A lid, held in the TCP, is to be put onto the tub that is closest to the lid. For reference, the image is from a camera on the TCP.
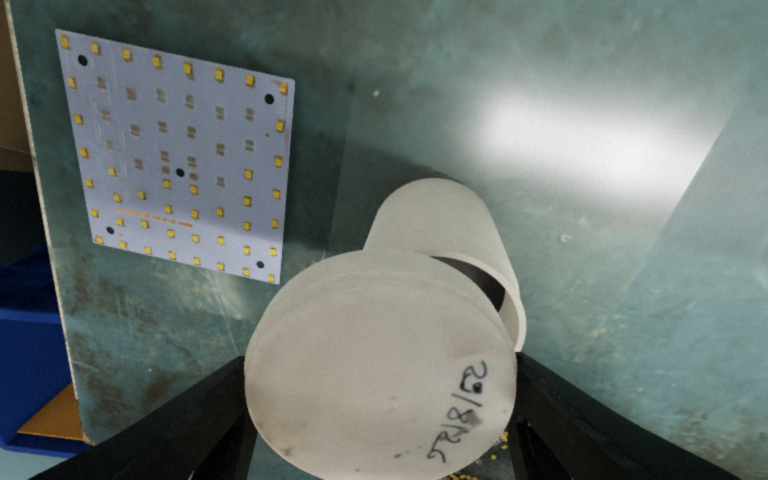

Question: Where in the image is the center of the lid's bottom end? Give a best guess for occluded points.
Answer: (381, 355)
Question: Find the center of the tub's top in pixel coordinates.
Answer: (432, 330)
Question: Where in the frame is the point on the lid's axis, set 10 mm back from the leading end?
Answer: (380, 386)
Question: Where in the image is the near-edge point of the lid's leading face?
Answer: (386, 247)
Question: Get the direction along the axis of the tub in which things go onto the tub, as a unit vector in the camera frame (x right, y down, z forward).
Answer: [0.12, -0.43, 0.90]
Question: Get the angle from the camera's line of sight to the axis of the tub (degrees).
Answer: 38.6°
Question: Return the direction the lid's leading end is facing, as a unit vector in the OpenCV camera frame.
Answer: [0.00, -0.42, 0.91]
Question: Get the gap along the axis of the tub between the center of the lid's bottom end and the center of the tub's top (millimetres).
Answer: 15.7 mm
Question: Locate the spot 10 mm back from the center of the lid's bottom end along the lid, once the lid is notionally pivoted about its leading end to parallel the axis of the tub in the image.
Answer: (375, 385)
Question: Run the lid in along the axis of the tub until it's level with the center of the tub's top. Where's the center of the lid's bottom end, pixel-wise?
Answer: (387, 318)
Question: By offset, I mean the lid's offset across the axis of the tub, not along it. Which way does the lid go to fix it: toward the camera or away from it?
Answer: Away from the camera, 2.6 mm.
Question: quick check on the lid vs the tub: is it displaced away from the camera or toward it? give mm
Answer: toward the camera, 2.6 mm
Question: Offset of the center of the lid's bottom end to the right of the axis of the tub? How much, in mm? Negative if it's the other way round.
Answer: -13.4
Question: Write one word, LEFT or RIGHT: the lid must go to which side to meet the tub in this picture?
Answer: RIGHT
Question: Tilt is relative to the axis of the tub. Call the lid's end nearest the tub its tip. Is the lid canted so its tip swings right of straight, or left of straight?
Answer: Left
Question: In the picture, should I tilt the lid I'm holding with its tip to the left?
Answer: No
